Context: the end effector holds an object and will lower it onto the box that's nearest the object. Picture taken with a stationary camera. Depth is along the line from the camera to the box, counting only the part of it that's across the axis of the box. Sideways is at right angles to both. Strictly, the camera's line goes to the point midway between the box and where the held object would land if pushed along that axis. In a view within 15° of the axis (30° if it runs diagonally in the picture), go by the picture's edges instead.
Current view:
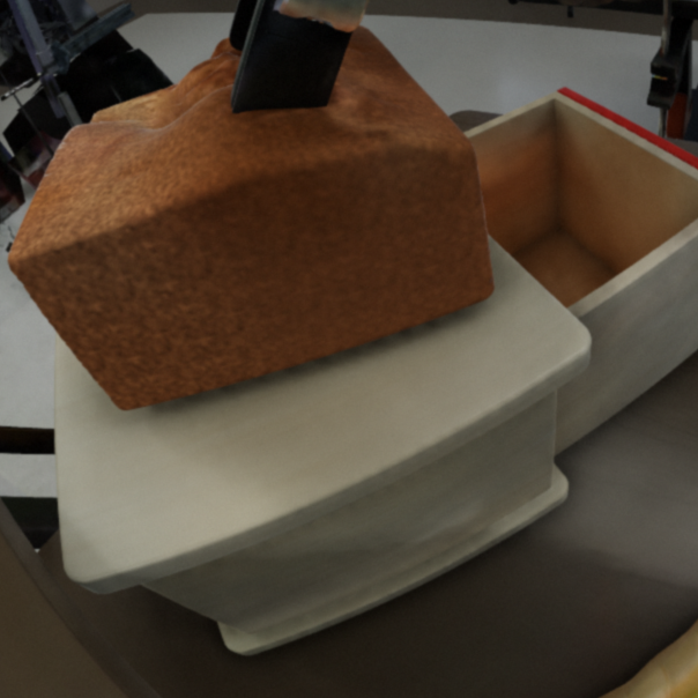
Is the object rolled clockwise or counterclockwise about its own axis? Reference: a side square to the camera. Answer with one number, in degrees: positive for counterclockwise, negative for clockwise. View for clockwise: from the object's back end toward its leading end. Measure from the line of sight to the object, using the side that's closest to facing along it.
-8

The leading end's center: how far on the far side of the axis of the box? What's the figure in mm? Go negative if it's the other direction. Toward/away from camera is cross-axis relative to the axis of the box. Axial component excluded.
9.8

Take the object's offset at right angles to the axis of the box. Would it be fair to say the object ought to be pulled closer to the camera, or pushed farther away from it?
pulled

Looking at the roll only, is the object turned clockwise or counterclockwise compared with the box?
clockwise

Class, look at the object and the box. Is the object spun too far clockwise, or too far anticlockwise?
clockwise

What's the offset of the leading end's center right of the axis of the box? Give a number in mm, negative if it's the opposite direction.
14.8

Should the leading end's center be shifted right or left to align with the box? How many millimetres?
left, 14.8 mm

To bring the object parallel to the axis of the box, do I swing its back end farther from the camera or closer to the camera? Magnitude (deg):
closer, 1 degree

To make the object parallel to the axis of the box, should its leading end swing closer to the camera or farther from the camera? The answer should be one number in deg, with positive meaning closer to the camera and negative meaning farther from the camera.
-1

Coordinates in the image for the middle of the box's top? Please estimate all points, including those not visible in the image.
(252, 299)

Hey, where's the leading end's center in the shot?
(280, 254)

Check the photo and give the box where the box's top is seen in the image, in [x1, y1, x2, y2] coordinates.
[59, 122, 604, 589]

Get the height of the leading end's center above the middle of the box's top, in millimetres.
3.8 mm

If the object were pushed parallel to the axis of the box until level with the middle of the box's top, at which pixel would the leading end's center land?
(284, 262)
